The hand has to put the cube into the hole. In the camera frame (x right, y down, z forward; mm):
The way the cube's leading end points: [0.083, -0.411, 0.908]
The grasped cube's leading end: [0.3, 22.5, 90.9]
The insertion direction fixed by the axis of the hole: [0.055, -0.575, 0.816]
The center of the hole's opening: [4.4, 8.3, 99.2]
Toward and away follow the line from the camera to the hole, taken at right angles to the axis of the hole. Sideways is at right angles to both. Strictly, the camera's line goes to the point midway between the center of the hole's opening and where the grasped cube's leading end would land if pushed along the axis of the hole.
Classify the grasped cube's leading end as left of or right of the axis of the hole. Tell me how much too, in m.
Left, 0.0032 m
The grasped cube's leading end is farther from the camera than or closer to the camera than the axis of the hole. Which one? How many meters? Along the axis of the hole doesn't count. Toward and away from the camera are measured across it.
Farther, 0.0069 m
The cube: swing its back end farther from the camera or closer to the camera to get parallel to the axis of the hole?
Farther
